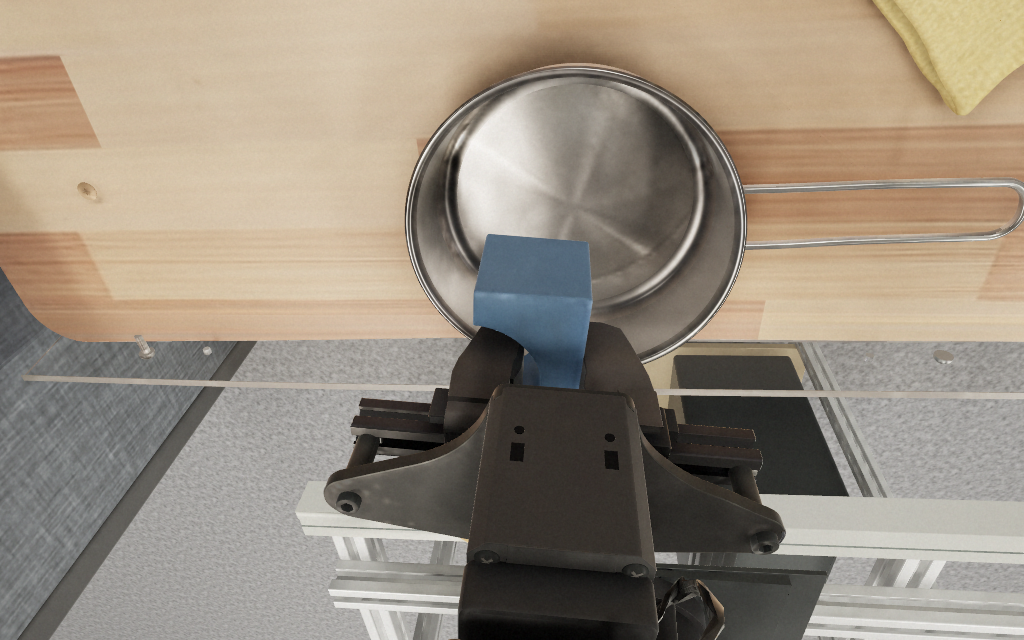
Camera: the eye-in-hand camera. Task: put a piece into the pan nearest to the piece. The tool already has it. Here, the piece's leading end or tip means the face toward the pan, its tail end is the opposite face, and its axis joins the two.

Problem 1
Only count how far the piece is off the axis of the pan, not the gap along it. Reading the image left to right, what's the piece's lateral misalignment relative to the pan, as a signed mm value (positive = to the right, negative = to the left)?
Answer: -10 mm

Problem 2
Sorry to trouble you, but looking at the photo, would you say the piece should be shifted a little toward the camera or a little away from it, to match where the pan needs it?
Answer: toward
